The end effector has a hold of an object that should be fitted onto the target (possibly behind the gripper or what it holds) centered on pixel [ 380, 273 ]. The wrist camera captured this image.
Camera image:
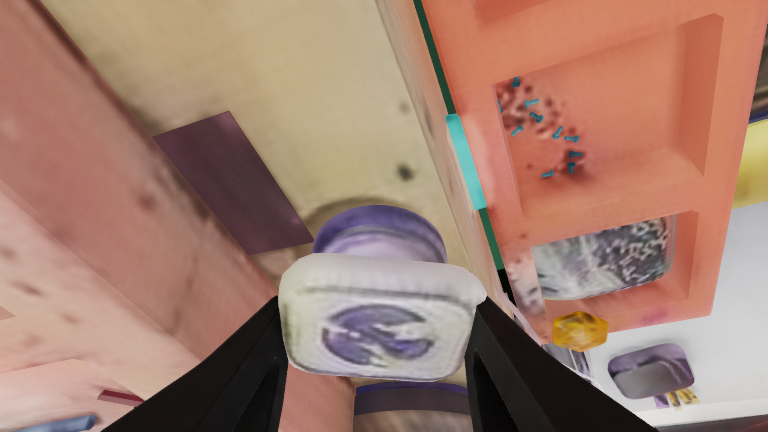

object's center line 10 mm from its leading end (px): (378, 339)
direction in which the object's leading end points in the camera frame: [0.01, -0.67, 0.74]
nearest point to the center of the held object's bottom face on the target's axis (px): (379, 295)
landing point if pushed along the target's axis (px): (379, 282)
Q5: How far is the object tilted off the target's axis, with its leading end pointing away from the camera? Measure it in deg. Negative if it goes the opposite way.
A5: +1
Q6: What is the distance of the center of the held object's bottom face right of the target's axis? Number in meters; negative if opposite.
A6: -0.0001
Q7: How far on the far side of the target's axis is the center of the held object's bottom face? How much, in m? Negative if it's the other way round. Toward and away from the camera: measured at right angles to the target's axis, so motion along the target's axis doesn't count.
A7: +0.0036
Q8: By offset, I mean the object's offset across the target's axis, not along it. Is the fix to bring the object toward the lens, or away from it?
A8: Toward the lens, 3.6 mm.
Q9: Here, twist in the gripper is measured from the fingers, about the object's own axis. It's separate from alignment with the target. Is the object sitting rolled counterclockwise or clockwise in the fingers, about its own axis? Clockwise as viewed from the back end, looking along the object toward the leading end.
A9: clockwise
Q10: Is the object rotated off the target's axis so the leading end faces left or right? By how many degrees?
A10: 0°
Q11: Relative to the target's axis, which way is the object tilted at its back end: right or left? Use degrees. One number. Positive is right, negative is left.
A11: 0
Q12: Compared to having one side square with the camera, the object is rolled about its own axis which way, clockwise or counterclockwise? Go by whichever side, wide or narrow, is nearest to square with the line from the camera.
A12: clockwise
